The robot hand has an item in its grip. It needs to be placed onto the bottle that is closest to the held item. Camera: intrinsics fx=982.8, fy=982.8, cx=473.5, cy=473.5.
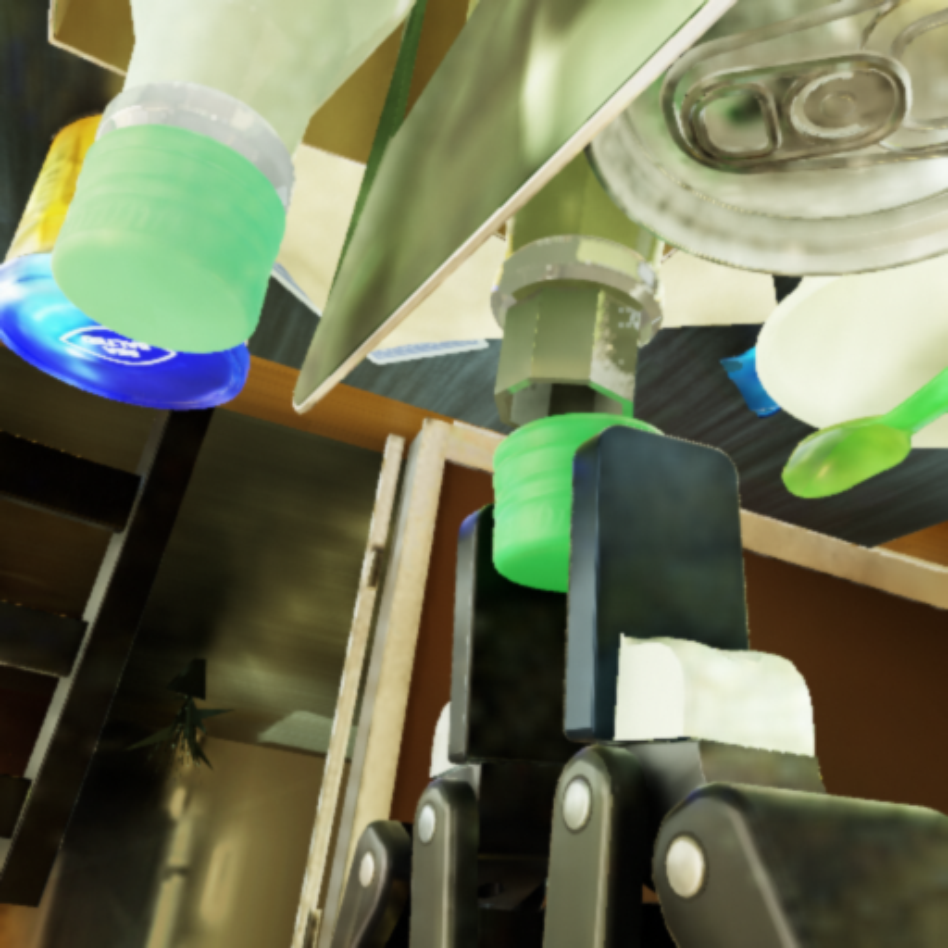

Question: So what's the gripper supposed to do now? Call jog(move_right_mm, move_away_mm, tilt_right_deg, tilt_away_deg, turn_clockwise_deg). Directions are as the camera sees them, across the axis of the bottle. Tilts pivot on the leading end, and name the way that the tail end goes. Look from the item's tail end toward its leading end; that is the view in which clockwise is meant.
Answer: jog(-3.4, -2.4, -6, -3, 0)
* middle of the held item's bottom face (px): x=584, y=447
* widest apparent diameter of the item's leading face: 181 px
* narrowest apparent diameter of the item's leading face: 71 px
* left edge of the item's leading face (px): x=494, y=446
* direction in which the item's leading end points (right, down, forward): [0.03, -0.93, 0.37]
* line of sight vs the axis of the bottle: 62°
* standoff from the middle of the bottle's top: 3.8 mm
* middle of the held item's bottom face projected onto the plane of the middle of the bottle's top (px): x=587, y=423
